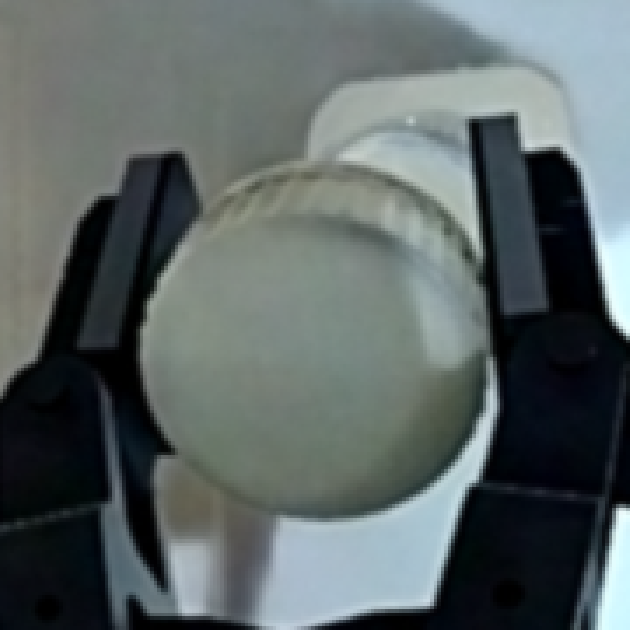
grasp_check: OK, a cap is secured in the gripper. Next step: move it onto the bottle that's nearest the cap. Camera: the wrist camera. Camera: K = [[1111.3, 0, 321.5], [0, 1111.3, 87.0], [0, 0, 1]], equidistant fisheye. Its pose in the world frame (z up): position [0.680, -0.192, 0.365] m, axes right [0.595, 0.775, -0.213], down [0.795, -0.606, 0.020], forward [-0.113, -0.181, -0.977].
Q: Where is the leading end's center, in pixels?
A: (330, 313)

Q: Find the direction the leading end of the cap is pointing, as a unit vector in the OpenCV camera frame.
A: [0.12, -0.20, 0.97]

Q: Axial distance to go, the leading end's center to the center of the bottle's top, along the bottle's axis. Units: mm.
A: Unclear from nearly end-on: about 26 to 44 mm. A side view would help.

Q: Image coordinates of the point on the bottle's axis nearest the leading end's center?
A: (357, 299)

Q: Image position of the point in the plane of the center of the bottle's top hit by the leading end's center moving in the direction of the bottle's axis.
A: (372, 268)

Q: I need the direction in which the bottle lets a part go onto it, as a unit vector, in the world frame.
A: [0.00, 0.00, -1.00]

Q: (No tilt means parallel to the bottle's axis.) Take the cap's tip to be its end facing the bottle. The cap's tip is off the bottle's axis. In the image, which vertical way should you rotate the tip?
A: Down

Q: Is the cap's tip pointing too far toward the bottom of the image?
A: No

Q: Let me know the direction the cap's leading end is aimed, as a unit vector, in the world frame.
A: [-0.20, 0.04, -0.98]

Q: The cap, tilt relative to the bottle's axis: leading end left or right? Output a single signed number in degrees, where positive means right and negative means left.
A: -5

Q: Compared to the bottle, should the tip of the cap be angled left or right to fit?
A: Right.

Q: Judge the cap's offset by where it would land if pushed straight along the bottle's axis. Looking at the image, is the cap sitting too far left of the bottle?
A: Yes

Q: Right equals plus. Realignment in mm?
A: 3.5 mm
